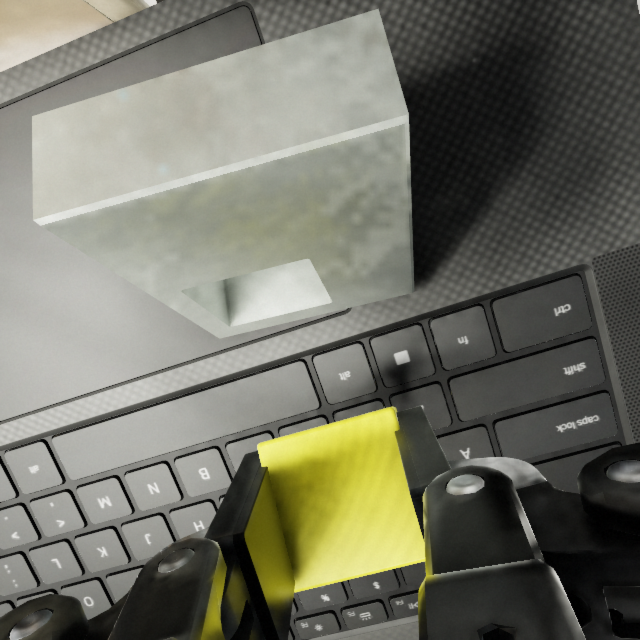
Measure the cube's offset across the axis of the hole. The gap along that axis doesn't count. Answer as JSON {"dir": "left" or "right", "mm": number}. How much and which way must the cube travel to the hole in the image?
{"dir": "left", "mm": 11.1}
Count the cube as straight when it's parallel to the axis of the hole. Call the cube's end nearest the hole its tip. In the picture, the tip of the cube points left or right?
left
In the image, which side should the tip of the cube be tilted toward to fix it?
Right
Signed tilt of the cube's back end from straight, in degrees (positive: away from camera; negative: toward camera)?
+6°
